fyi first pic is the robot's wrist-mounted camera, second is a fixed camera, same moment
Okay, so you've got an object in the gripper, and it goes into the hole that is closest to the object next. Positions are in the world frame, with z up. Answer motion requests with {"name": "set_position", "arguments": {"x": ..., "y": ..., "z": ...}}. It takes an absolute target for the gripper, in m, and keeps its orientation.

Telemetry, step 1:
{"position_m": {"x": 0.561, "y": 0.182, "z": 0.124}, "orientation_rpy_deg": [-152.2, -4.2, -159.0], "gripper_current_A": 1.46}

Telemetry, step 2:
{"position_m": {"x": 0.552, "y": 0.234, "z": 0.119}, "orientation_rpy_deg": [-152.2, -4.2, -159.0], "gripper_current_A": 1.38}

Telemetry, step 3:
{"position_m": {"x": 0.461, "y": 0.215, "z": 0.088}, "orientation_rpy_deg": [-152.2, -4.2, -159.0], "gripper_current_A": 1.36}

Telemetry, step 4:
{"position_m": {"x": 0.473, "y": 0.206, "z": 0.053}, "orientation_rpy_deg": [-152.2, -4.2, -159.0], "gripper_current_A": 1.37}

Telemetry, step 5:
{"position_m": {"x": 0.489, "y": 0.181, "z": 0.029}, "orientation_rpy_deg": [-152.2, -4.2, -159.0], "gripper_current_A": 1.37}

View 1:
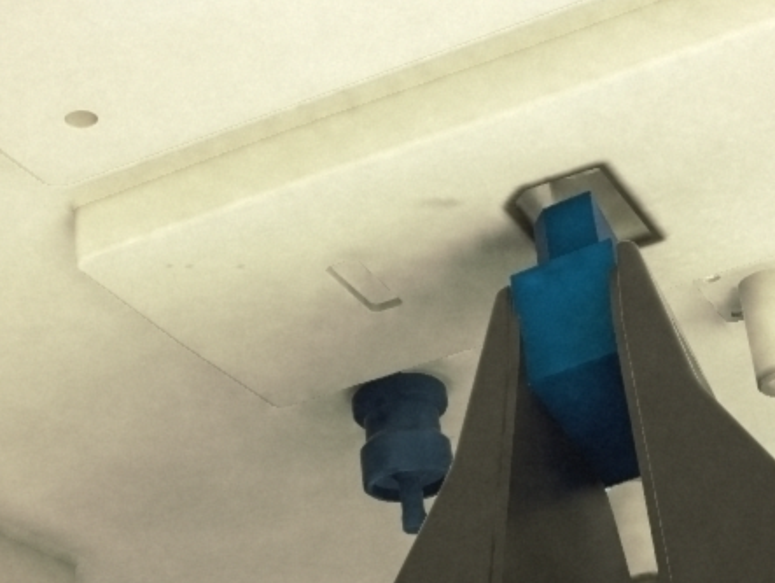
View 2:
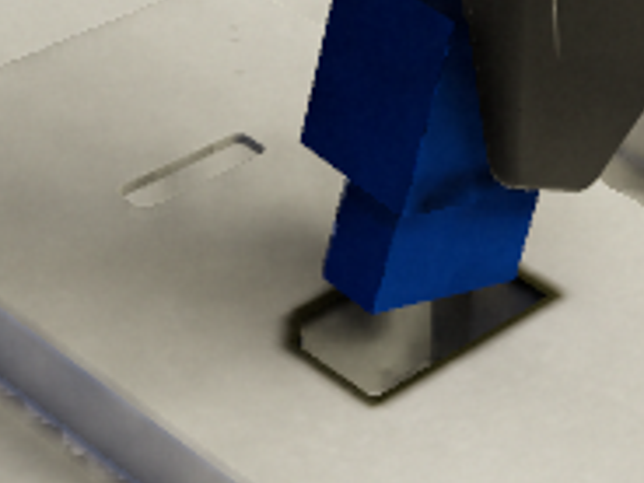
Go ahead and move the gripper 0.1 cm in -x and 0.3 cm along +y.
{"name": "set_position", "arguments": {"x": 0.488, "y": 0.184, "z": 0.029}}
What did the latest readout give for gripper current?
1.37 A
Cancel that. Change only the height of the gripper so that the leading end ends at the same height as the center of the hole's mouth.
{"name": "set_position", "arguments": {"x": 0.489, "y": 0.181, "z": 0.025}}
